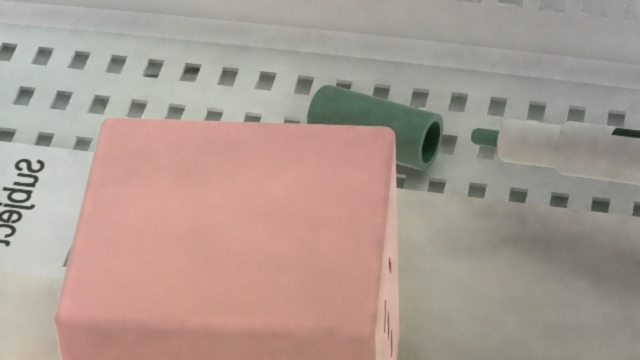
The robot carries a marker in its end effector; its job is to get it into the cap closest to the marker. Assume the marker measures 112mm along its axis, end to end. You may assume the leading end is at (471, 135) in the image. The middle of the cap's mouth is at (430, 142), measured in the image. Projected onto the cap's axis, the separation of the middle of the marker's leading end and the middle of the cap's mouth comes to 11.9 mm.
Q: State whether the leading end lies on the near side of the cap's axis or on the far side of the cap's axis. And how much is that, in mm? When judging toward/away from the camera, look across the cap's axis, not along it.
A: 7.1 mm to the near side
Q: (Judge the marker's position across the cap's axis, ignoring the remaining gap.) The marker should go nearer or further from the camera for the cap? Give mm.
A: Further, 7.1 mm.
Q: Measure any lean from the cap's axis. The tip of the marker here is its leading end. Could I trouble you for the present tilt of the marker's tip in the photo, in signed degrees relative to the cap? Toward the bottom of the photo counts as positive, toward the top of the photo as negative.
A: +7.2°
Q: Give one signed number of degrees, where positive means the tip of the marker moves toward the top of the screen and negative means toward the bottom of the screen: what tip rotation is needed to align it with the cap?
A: 7.2
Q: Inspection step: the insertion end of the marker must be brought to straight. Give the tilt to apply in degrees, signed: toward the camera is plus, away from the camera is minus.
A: 3.4°
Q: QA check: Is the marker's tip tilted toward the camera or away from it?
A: The tip is tilted 3.4° away from the camera.
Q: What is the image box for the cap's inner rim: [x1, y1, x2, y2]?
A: [421, 121, 440, 163]
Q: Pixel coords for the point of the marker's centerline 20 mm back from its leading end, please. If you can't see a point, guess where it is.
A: (552, 146)
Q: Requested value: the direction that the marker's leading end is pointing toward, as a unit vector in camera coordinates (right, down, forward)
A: [-0.89, -0.13, 0.44]
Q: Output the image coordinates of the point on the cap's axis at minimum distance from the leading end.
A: (477, 154)
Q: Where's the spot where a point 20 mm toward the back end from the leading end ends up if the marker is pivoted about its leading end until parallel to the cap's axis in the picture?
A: (552, 157)
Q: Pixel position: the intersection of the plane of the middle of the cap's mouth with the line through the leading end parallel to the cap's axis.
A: (425, 123)
